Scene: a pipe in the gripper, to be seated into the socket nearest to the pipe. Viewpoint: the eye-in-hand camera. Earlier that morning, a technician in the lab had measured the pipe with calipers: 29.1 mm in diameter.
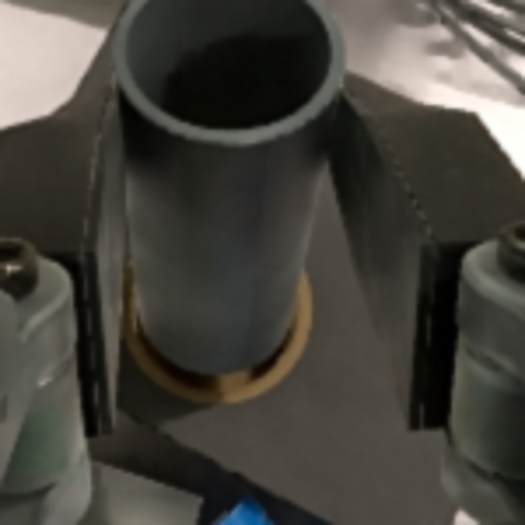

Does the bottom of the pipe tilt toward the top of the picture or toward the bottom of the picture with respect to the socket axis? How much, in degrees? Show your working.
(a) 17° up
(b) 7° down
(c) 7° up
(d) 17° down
Bottom at [215, 299]
50 mm back along its center line: [222, 149]
If it were straight, that would be at [223, 247]
The difference has a component of 101.7 px toward the top of the picture
At about 6.97 px/mm, that's 101.7 / 6.97 = 14.6 mm
Its upper end leans asin(14.6 / 50) = 17° that way, so its bottom points toward the bottom of the picture
=> d
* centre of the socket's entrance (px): [215, 303]
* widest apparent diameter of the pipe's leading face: 157 px
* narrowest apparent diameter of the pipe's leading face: 144 px
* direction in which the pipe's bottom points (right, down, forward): [0.02, 0.59, 0.81]

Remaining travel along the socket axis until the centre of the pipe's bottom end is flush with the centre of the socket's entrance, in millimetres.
Can't tell exactly from nearly end-on: probably 0 to 16 mm. A look from the side would settle it.
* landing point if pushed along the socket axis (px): [214, 304]
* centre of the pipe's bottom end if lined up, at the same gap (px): [216, 297]
